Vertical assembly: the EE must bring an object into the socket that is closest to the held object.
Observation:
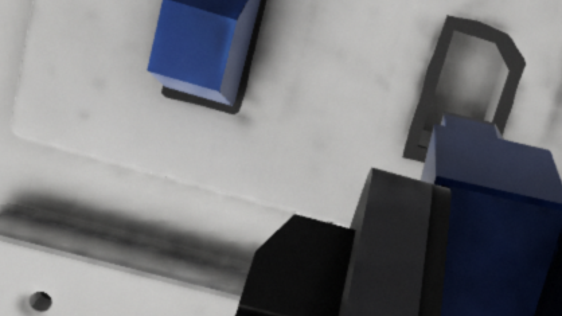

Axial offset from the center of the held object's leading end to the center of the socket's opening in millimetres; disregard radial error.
Hard to tell when looking along the axis: roughly 29 to 44 mm. A look from the side would settle it.
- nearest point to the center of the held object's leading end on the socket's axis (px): (479, 174)
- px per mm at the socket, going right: 6.7
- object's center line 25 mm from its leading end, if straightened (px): (474, 286)
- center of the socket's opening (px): (466, 98)
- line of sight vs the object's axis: 22°
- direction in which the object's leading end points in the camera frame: [-0.07, -0.35, 0.93]
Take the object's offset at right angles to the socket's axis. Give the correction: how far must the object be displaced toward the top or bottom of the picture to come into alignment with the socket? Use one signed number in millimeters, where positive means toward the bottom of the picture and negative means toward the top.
-2.0 mm
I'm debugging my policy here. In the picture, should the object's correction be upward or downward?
Upward
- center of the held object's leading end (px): (463, 191)
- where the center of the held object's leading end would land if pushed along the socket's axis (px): (454, 112)
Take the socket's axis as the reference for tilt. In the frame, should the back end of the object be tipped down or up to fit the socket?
up
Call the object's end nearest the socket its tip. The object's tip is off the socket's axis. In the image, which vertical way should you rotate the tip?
Down
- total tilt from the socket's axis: 2°
